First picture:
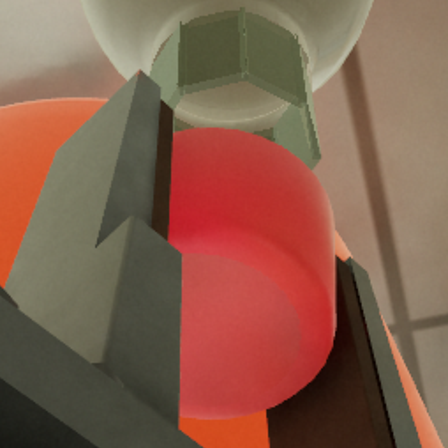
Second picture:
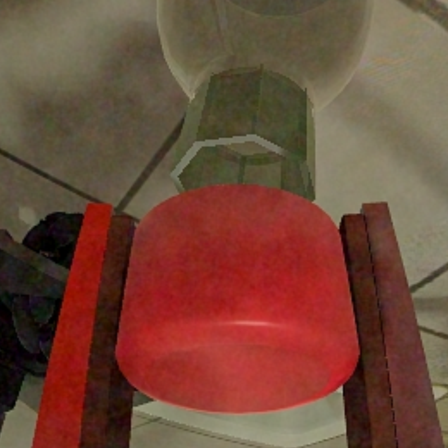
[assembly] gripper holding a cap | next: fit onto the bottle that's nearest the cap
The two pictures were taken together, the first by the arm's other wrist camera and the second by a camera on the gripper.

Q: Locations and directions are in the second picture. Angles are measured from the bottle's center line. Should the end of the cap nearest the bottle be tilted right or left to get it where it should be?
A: right
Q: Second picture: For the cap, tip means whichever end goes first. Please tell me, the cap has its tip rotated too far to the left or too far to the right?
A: Too far to the left.
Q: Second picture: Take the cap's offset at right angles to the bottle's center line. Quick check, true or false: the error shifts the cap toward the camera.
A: True
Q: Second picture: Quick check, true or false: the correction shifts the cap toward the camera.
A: False
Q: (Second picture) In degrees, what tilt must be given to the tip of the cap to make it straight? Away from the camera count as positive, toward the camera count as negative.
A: -2.3°
